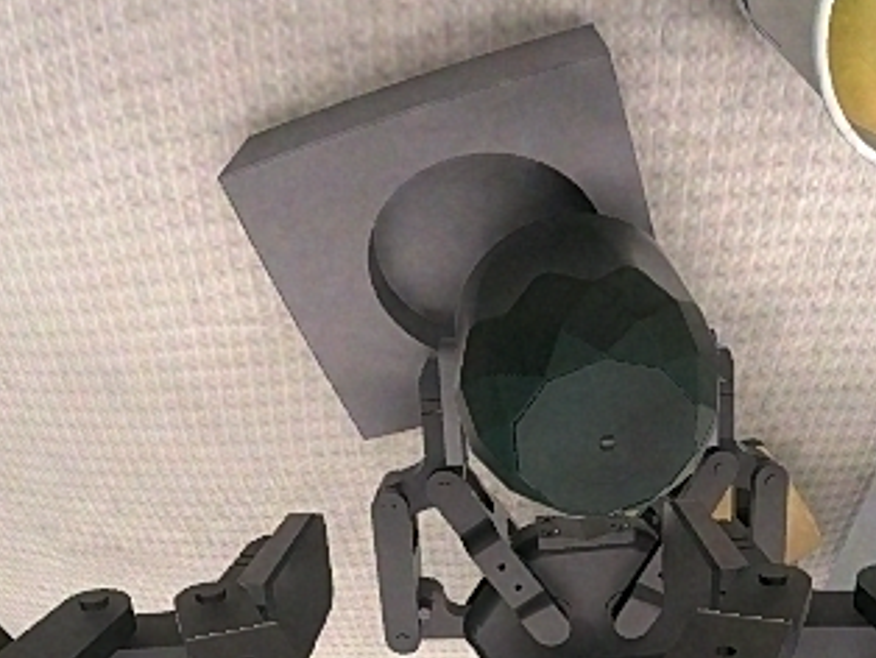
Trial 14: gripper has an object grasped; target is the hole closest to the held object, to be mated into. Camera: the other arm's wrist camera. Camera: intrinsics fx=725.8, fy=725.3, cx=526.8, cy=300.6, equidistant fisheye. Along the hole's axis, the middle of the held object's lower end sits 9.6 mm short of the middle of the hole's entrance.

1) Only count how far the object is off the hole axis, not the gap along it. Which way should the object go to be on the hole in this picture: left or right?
left
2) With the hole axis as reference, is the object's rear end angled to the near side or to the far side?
near side
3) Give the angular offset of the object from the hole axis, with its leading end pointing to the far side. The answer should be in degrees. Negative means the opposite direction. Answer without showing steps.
+11
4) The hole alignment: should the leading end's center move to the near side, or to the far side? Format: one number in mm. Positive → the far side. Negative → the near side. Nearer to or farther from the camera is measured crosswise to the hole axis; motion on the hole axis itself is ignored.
-20.2
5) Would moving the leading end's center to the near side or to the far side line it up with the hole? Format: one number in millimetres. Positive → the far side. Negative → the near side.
-20.2
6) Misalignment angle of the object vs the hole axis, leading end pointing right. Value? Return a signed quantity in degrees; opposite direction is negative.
-1
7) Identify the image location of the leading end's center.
(574, 326)
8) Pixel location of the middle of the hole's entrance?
(488, 265)
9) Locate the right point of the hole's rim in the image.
(610, 253)
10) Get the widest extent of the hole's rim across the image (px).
241 px
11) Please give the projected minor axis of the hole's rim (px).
207 px
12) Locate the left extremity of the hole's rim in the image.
(369, 277)
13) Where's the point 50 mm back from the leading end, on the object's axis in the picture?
(596, 407)
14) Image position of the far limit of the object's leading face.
(581, 424)
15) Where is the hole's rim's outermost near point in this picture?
(474, 152)
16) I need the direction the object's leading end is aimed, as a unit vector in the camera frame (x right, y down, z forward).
[-0.06, -0.40, 0.92]
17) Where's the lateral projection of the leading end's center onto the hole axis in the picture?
(489, 281)
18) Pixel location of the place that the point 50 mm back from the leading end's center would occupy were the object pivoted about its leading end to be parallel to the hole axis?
(593, 435)
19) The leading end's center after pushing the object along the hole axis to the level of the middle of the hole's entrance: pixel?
(571, 309)
